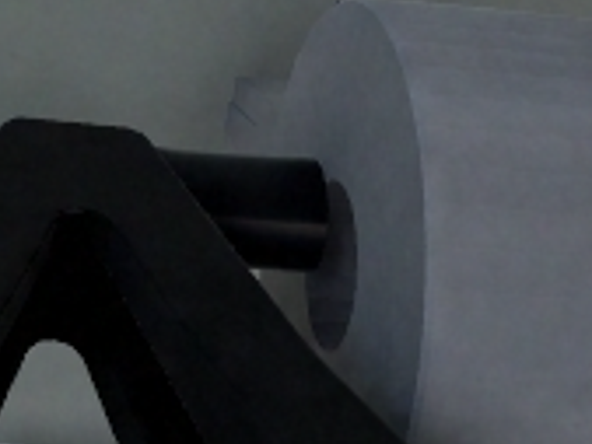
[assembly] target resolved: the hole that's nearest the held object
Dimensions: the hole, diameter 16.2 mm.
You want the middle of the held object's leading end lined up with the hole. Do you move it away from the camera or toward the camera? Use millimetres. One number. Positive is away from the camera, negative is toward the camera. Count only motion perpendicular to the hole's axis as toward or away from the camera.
-6.2
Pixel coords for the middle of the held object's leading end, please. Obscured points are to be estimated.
[310, 214]
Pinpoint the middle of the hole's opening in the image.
[330, 265]
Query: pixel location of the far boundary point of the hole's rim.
[305, 261]
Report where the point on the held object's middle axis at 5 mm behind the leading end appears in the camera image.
[262, 211]
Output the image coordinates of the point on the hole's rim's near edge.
[357, 268]
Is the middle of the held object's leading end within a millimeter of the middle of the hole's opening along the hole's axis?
yes
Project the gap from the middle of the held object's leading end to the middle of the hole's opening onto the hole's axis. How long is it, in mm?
0.3 mm
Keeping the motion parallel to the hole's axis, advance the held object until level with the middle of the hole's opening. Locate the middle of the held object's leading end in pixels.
[313, 215]
